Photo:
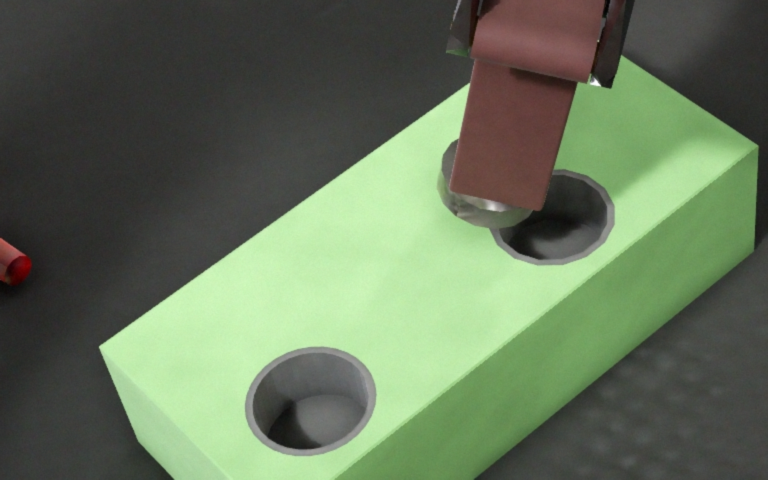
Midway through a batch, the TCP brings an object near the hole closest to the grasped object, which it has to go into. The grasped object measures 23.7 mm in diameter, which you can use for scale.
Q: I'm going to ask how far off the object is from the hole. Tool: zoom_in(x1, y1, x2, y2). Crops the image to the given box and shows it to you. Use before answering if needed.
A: zoom_in(320, 20, 670, 370)
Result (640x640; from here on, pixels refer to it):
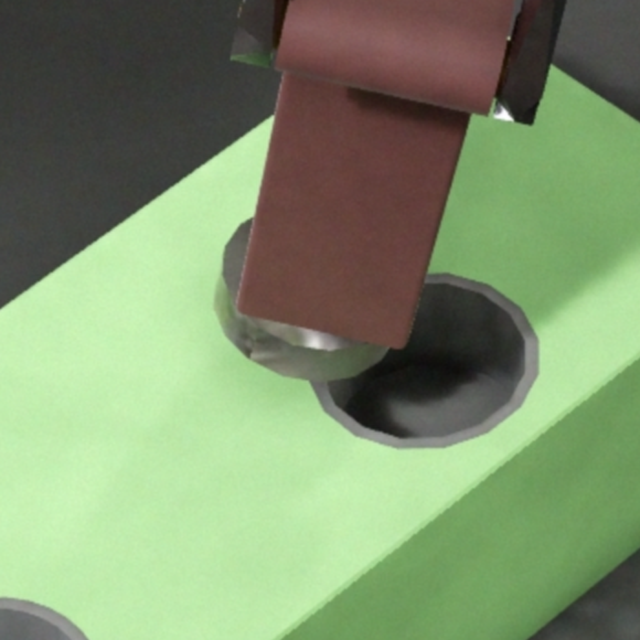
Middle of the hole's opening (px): (423, 359)
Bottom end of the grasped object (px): (305, 307)
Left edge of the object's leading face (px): (211, 301)
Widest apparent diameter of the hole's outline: 206 px
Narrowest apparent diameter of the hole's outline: 154 px
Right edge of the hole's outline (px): (526, 347)
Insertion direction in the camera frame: [0.13, 0.64, 0.76]
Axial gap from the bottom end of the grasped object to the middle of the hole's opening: 10.8 mm
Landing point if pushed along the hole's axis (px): (312, 362)

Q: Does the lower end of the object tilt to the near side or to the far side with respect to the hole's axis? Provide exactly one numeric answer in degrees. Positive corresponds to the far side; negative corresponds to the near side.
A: 2

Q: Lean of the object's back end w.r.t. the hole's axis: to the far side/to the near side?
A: Near side

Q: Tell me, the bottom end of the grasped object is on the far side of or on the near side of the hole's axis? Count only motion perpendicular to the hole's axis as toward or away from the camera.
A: Far side

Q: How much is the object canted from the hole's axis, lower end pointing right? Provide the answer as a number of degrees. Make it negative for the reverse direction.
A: -16

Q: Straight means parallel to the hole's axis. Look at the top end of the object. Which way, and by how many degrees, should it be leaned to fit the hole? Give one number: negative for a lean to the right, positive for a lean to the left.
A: +16°
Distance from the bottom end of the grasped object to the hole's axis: 14.3 mm
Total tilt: 16°
